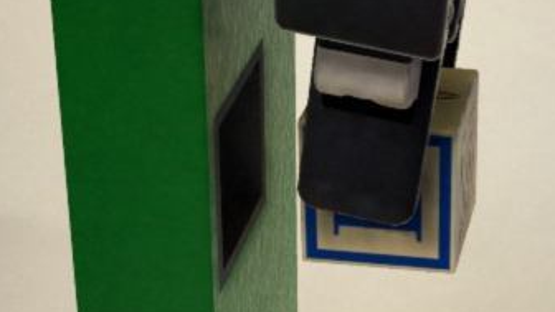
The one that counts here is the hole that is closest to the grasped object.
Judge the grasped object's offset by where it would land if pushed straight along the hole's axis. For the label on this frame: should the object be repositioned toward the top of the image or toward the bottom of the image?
Bottom
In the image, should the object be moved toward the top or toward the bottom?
Bottom
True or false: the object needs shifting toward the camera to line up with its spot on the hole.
True
